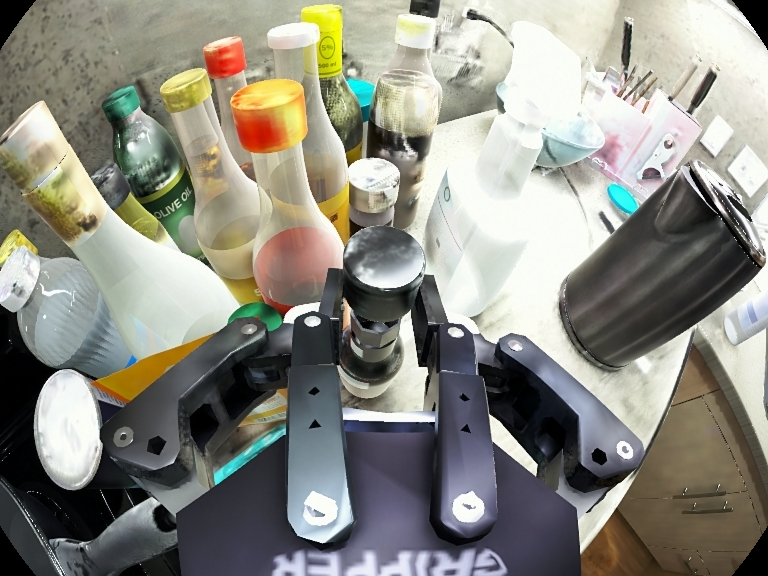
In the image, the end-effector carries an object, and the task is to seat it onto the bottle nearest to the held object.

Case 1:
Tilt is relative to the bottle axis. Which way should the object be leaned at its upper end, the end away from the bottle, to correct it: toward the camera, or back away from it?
Toward the camera
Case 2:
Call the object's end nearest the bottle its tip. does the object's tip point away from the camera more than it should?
no
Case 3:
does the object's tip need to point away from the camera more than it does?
yes
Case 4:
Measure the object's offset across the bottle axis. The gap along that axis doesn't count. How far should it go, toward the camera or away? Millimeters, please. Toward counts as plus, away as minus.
-1.0 mm
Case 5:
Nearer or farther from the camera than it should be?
nearer
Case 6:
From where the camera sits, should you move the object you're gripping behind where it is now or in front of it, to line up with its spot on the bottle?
Behind
